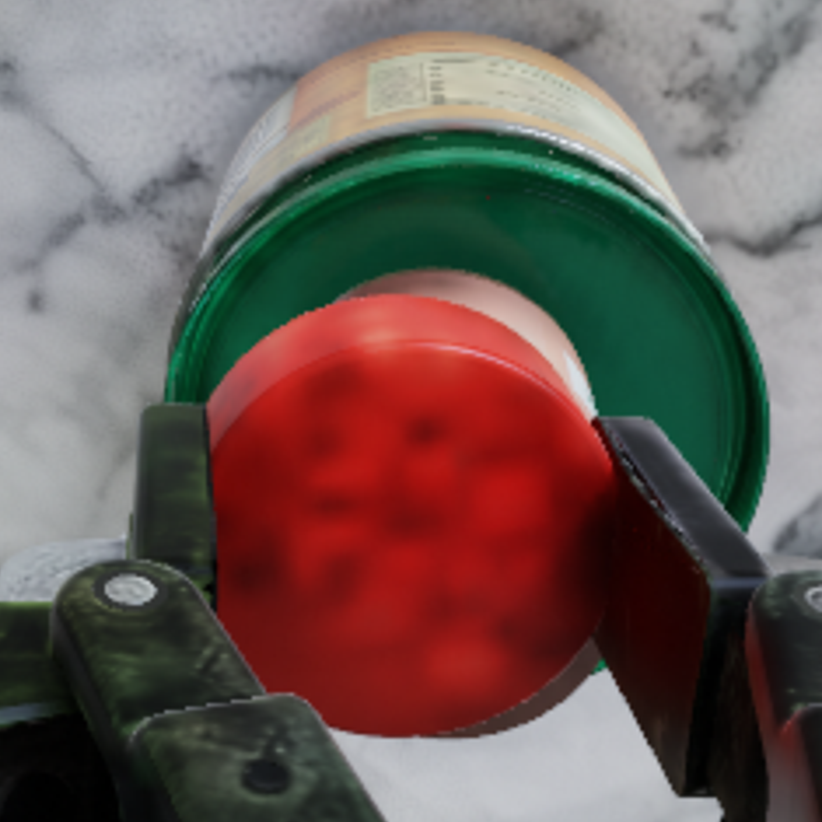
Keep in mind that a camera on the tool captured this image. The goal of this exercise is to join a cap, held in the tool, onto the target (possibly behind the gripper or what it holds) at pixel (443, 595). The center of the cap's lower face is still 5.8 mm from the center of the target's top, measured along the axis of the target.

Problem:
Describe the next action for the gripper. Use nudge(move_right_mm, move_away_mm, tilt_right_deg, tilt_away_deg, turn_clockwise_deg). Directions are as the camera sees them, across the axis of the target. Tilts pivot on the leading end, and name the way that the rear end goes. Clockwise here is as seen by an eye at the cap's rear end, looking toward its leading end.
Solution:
nudge(5.6, 17.2, -7, 3, 0)
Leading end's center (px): (389, 487)
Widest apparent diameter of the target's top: 350 px
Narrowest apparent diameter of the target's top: 302 px
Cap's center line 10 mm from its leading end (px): (402, 531)
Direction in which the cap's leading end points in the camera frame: [-0.05, -0.26, 0.96]
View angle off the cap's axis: 27 degrees
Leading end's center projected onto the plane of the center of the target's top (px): (389, 461)
